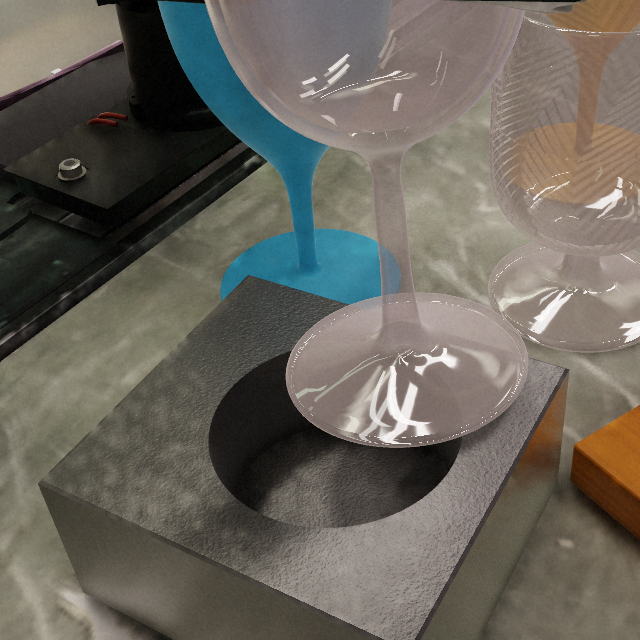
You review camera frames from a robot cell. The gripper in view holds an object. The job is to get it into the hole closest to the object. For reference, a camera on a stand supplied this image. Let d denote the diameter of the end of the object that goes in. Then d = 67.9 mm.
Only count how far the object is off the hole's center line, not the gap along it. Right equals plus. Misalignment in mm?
21 mm
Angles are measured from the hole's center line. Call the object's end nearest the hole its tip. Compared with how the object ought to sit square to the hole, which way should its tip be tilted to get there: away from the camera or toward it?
Away from the camera
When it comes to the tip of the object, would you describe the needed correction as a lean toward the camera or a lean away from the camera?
Away
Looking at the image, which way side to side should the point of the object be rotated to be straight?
Left
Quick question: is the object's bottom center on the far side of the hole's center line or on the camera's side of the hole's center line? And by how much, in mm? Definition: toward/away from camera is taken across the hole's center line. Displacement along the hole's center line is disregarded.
16 mm to the far side
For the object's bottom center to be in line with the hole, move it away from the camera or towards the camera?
towards
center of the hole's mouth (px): x=334, y=425
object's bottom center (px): x=405, y=367
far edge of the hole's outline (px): x=331, y=342
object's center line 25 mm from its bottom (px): x=398, y=293
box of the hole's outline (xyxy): [209, 342, 462, 527]
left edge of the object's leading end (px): x=286, y=379
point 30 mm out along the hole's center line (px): x=325, y=342
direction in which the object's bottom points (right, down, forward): [0.13, 0.81, 0.57]
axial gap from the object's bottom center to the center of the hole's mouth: 5 mm
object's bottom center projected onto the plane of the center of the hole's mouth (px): x=406, y=379
